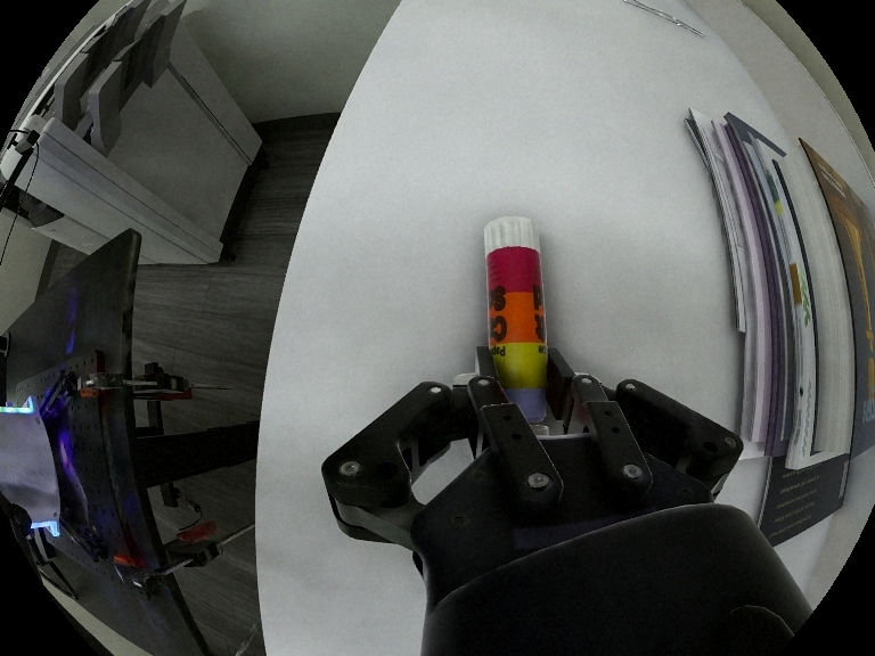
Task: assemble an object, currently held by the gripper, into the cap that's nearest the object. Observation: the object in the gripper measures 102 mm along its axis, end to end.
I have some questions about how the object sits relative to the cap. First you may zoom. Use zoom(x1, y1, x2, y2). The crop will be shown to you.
zoom(410, 250, 620, 460)
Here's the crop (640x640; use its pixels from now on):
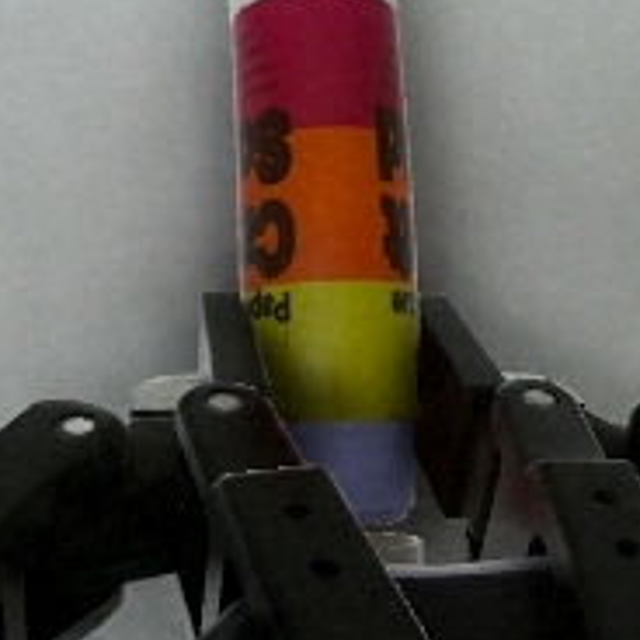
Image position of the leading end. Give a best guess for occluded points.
(331, 520)
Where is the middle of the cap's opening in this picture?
(332, 541)
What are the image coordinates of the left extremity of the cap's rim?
(247, 542)
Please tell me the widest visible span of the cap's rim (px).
169 px
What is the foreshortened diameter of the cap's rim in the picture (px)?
19 px
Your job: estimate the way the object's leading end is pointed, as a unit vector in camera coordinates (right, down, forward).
[-0.01, 0.98, -0.19]
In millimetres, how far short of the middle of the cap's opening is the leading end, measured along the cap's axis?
3 mm
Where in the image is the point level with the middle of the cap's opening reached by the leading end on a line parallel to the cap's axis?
(331, 540)
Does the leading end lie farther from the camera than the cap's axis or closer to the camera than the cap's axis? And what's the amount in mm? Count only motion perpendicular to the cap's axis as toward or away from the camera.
Can't tell exactly from this view: probably between 7 mm closer and 14 mm farther. A closer look or another angle would help.
